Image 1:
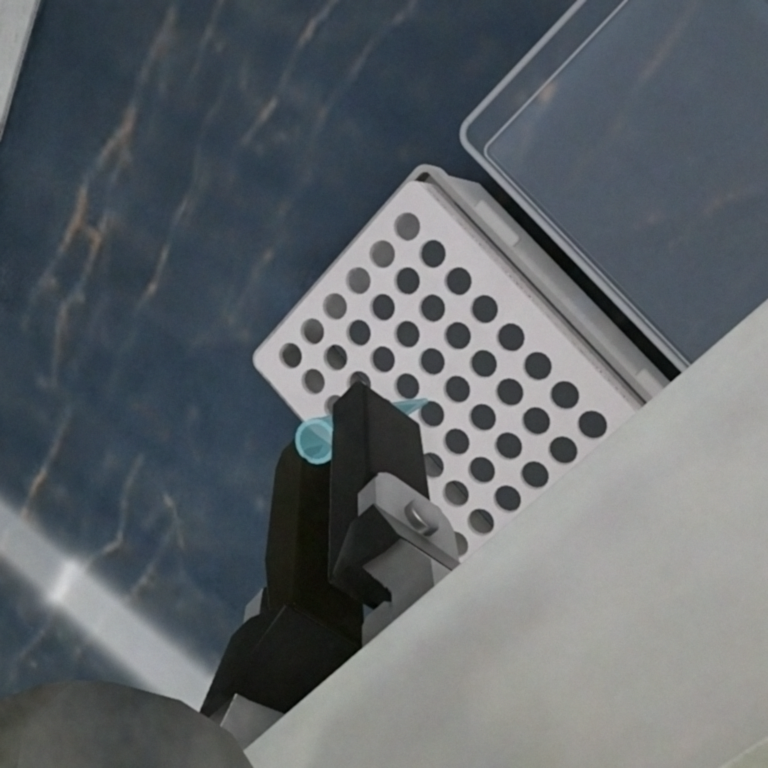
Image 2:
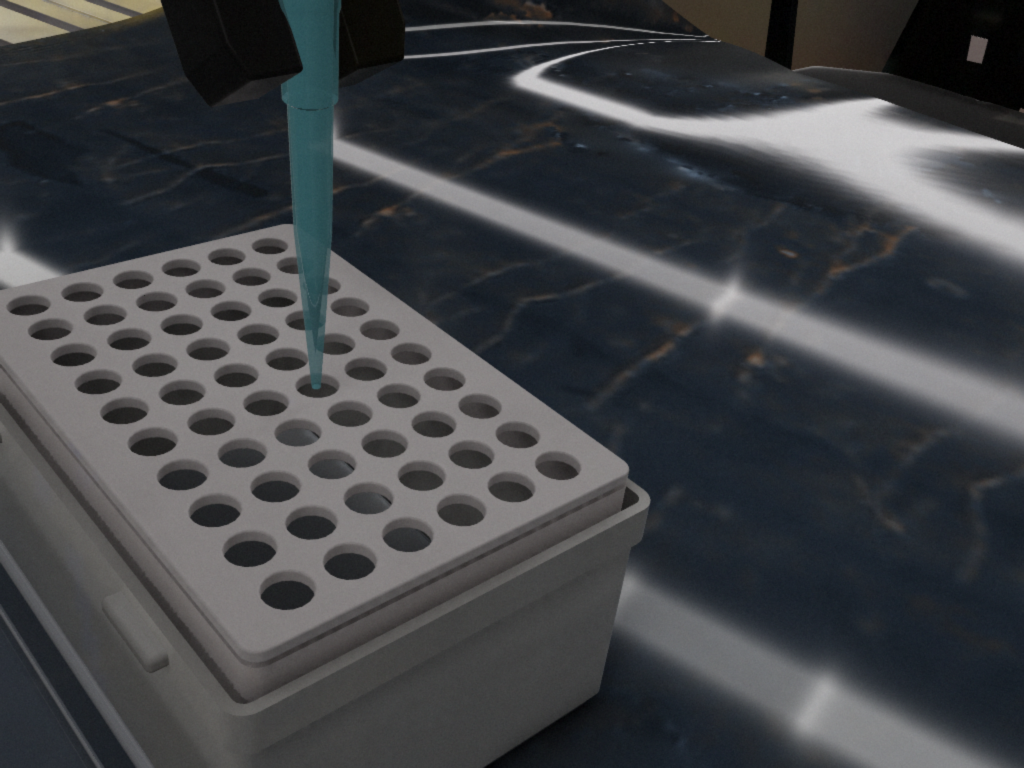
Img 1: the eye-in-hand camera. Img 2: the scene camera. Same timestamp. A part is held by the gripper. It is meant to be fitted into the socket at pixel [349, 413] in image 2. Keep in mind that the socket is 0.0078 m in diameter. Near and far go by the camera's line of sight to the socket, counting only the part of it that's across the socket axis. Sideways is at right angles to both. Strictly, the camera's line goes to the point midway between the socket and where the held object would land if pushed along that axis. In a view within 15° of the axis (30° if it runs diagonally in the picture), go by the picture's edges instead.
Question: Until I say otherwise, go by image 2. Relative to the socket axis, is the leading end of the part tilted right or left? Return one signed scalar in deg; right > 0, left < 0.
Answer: 1
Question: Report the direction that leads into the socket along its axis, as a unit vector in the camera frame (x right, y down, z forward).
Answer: [-0.11, 0.83, 0.54]
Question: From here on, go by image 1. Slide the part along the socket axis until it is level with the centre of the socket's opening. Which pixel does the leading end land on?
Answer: (428, 399)
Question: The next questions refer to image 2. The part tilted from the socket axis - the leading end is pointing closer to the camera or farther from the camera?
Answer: farther
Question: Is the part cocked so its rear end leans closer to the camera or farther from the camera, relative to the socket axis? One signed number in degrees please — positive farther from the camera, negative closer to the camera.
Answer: -2
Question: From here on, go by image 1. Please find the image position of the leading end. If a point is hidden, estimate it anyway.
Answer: (425, 400)
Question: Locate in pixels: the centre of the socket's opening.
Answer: (406, 386)
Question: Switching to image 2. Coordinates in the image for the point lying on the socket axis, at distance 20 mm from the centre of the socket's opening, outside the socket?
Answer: (352, 314)
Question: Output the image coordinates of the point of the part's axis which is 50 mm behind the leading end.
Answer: (311, 119)
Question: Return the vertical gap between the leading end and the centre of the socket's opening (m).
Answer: 0.0025 m
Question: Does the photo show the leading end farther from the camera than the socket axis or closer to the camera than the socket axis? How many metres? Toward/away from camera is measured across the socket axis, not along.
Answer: farther, 0.0045 m
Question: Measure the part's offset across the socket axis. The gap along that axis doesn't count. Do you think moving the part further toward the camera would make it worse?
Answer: No
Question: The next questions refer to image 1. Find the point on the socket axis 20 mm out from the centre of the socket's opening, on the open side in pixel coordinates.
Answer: (378, 397)
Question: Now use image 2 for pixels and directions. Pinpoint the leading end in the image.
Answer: (316, 386)
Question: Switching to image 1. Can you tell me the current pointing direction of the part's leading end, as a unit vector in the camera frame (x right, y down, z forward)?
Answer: [0.37, -0.10, 0.92]
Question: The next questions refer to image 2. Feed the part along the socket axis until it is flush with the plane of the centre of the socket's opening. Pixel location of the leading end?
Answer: (316, 398)
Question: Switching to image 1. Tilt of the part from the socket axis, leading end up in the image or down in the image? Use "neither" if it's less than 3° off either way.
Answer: neither
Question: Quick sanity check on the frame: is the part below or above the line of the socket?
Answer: Below
